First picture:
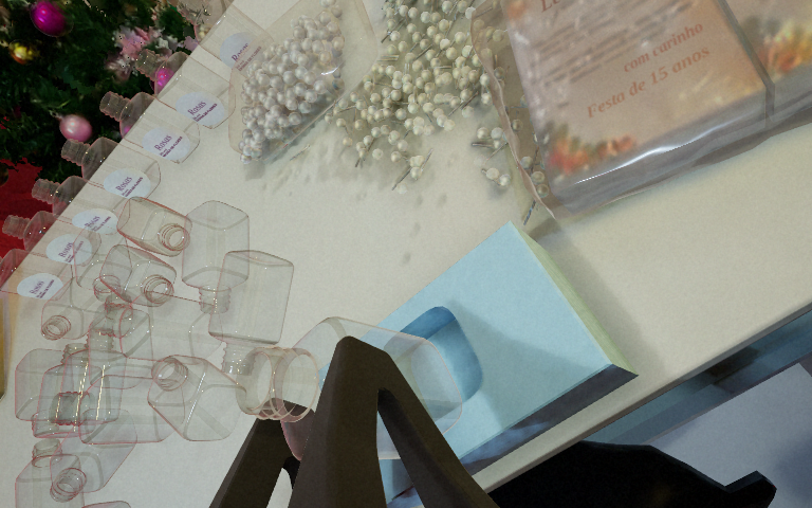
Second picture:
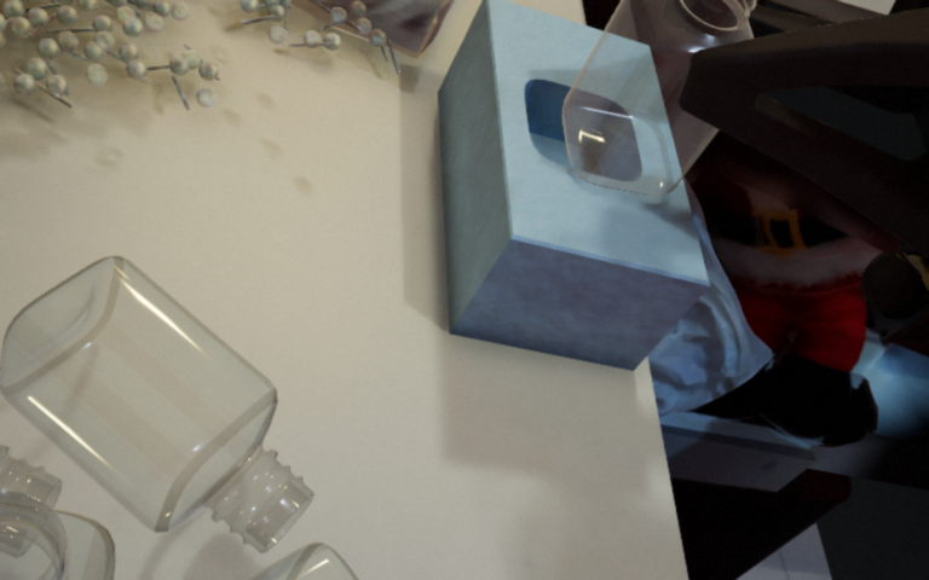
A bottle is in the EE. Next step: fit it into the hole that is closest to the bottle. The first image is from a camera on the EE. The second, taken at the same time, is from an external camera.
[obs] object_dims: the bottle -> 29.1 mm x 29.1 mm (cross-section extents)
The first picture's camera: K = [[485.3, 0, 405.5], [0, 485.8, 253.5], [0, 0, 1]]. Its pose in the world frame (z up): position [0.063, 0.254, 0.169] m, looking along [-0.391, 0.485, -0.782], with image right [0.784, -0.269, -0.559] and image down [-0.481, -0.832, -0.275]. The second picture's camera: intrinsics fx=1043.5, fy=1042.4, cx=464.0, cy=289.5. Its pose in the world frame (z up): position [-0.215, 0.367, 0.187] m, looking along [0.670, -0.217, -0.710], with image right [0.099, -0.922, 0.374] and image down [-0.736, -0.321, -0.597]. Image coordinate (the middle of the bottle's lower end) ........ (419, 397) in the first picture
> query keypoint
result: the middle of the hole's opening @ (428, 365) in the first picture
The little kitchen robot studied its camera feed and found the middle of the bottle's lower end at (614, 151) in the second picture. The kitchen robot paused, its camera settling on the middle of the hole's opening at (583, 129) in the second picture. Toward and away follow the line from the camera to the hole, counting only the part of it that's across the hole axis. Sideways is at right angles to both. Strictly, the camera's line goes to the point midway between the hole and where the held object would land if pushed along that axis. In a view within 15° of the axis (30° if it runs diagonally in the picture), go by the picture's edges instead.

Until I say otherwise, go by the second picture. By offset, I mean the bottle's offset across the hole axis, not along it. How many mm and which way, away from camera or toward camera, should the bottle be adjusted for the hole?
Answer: 2.5 mm away from the camera.
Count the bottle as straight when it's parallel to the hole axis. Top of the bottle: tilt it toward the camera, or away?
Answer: Away
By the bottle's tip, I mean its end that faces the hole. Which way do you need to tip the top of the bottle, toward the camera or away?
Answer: away
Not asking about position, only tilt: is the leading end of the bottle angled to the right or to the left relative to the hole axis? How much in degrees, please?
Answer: Right, 1 degree
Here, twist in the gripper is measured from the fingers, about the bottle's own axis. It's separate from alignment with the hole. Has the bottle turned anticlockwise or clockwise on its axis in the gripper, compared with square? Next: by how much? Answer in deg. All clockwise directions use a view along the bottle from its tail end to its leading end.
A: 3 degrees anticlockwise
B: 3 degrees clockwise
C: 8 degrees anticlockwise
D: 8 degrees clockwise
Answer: A
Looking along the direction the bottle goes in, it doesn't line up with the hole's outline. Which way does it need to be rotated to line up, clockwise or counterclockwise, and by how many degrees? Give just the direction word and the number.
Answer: clockwise 2
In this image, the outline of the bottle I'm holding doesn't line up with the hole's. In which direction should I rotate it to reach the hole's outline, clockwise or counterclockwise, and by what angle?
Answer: Clockwise, 2°.
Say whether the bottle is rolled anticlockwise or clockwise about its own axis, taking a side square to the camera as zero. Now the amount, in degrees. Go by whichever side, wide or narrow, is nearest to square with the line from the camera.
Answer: Anticlockwise, 32 degrees
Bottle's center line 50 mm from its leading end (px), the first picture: (287, 383)
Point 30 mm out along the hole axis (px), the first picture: (368, 354)
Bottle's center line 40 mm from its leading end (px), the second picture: (693, 30)
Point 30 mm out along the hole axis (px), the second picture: (642, 37)
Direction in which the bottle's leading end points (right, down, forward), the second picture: [-0.32, 0.56, 0.77]
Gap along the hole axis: 1.3 mm
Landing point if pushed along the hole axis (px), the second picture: (611, 154)
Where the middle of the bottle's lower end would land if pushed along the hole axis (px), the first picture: (421, 397)
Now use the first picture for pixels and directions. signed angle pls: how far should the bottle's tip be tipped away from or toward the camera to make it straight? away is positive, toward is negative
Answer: +5°
